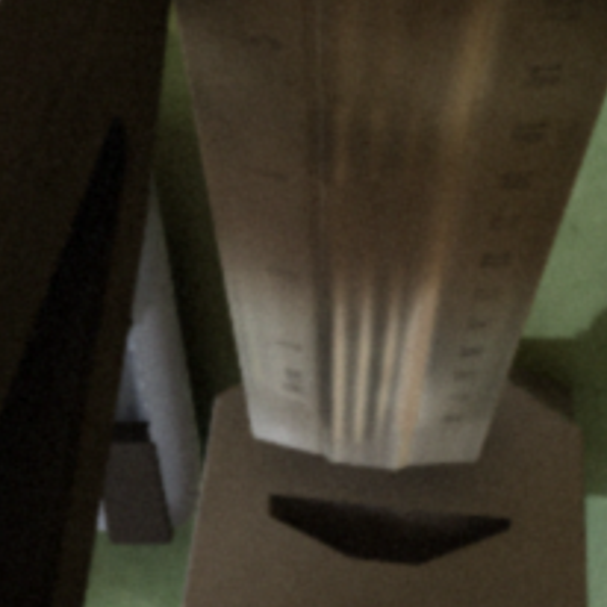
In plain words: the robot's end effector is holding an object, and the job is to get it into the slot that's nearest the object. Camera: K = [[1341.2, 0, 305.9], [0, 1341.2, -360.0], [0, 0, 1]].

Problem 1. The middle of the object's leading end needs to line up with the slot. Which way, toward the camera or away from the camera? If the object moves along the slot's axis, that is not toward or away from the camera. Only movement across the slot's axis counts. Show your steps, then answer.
Leading end at (364, 454), slot at (386, 533)
Gap along the axis ≈ 16.0 mm
Pushed straight in, it lands at (373, 493)
Its miss has a component of 42.5 px away from the camera
Scale that way ≈ 7.72 px/mm
Offset = 42.5 / 7.72 = 5.5 mm
Answer: Toward

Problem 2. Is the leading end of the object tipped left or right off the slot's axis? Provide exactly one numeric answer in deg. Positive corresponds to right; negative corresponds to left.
-4

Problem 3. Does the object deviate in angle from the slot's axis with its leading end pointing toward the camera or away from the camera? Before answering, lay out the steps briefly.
If it were straight, the object would be seen about 19° from end-on
It's seen about 11° from end-on
Its rear end leans 19 - 11 = 8° toward the camera, so its leading end points away from the camera
Answer: Away

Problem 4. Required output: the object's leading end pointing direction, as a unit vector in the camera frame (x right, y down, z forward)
[0.02, 0.67, 0.74]

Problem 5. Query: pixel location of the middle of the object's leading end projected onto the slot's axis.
(377, 496)

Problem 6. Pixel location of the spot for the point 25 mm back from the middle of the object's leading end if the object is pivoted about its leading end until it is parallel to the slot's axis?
(346, 383)

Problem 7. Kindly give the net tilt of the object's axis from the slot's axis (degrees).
9°

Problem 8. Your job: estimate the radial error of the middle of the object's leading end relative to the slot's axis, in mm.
5.5 mm
